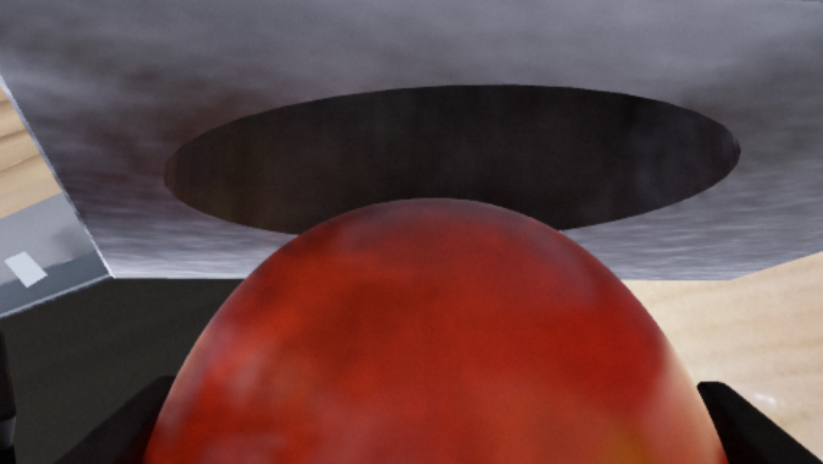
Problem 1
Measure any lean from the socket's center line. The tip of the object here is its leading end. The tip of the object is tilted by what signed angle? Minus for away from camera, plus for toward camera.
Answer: +5°

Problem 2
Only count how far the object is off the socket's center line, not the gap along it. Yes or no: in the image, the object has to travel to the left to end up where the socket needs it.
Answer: No

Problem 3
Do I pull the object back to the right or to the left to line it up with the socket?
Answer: right

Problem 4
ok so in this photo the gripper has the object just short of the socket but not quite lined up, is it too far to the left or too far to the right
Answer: too far to the left

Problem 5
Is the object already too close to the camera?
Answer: Yes

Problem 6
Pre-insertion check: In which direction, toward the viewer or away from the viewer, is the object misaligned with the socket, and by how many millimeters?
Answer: Toward the viewer, 3 mm
